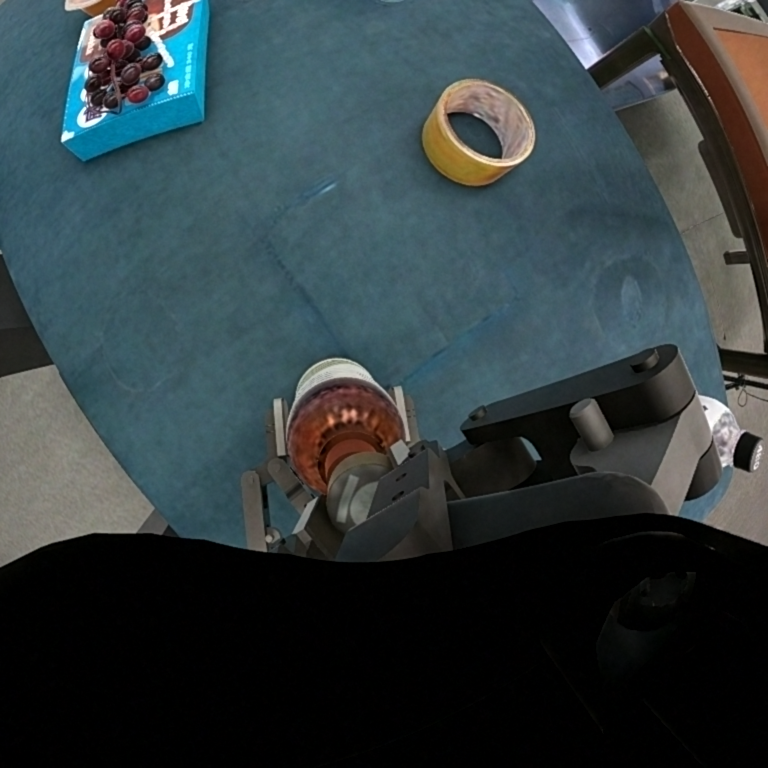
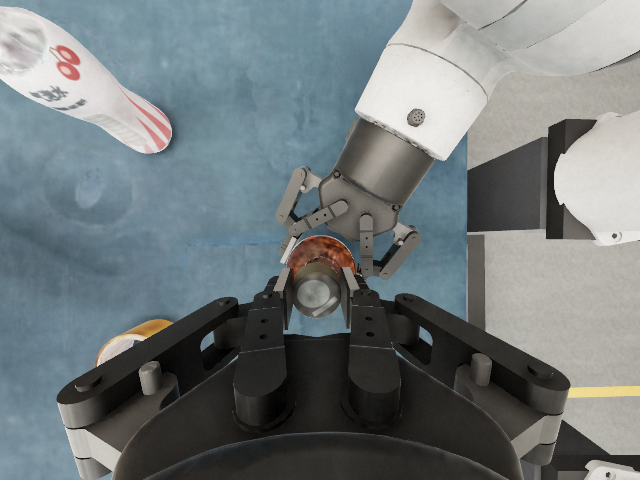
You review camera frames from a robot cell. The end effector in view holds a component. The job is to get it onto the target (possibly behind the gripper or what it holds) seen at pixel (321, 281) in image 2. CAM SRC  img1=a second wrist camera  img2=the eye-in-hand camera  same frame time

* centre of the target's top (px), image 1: (356, 479)
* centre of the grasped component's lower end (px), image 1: (369, 490)
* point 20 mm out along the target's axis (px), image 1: (361, 501)
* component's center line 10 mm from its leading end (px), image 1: (369, 498)
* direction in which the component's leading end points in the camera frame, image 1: [-0.05, -0.02, 1.00]
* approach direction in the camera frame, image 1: [-0.17, -0.17, 0.97]
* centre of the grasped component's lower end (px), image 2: (316, 284)
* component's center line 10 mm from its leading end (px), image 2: (316, 291)
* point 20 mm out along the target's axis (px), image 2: (322, 286)
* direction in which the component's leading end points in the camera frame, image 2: [-0.03, -0.20, 0.98]
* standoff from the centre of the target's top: 15.3 mm
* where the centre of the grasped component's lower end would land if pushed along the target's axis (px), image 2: (316, 280)
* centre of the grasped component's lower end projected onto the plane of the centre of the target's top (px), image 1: (364, 474)
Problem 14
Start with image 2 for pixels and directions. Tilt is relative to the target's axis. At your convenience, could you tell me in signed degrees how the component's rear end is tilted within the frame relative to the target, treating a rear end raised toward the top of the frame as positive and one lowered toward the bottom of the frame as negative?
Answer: -11°
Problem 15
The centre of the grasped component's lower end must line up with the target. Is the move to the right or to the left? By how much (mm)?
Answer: 3.9 mm right
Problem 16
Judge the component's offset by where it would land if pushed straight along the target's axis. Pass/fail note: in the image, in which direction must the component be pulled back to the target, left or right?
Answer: Right
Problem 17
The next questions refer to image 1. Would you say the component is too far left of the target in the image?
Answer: No
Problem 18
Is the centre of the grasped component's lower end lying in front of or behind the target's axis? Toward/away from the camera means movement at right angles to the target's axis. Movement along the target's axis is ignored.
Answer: in front
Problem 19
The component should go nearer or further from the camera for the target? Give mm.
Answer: Further, 1.1 mm.
